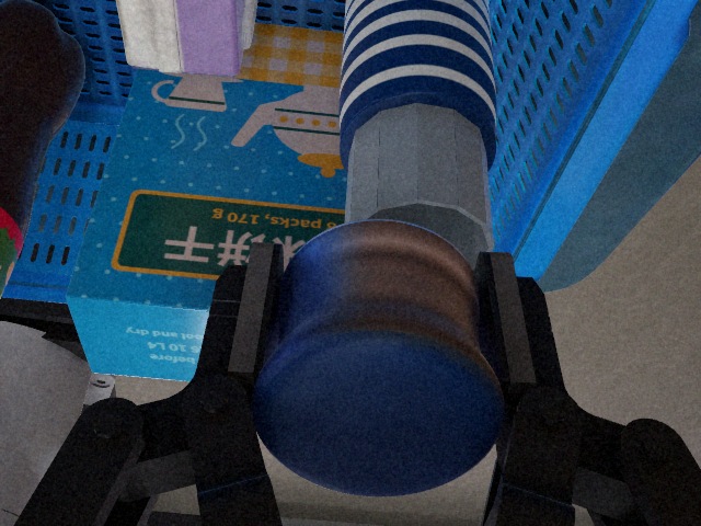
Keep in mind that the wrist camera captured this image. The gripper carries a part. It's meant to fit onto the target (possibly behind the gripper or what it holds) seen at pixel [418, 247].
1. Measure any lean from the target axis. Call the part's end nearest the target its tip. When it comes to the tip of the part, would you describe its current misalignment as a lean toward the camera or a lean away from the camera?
Away
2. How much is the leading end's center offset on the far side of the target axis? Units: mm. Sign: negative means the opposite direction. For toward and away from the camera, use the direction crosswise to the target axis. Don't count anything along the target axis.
-13.5
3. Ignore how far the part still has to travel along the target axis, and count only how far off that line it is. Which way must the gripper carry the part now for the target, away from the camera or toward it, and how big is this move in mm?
Away from the camera, 13.5 mm.
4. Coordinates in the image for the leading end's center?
x=378, y=301
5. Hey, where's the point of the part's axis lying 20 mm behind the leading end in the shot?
x=377, y=361
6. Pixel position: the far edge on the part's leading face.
x=380, y=371
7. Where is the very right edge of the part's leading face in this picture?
x=478, y=301
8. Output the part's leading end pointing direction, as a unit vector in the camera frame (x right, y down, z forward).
[0.04, -0.60, 0.80]
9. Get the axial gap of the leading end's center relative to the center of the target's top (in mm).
25.7
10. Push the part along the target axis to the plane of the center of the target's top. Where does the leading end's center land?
x=381, y=216
